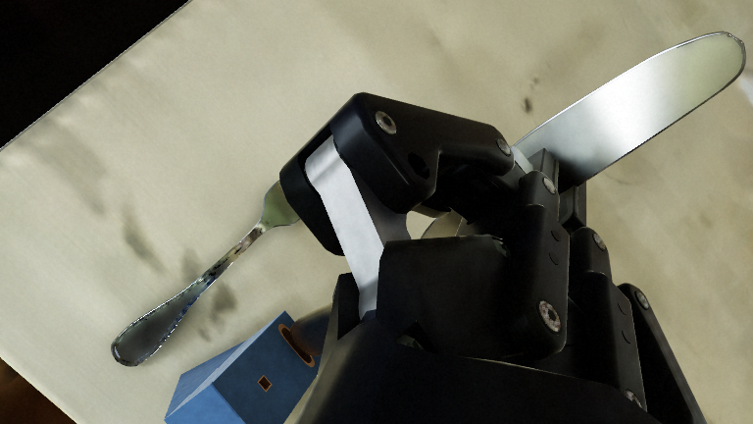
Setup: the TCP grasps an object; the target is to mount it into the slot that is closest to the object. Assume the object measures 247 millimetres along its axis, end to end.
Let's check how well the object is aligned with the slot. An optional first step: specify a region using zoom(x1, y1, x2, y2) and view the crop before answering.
zoom(250, 290, 370, 410)
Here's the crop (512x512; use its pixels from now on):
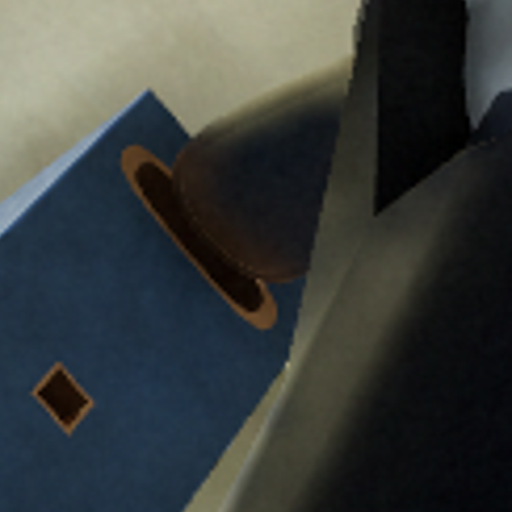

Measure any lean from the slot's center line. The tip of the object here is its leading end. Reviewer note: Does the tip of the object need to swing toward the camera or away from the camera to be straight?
The tip needs to swing 22° toward the camera.
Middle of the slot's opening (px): (199, 236)
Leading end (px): (211, 232)
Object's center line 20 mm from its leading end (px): (280, 185)
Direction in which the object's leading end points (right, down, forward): [-0.54, 0.48, 0.69]
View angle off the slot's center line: 53°
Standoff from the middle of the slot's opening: 2.3 mm
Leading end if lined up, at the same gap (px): (210, 228)
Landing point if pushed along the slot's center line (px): (200, 241)
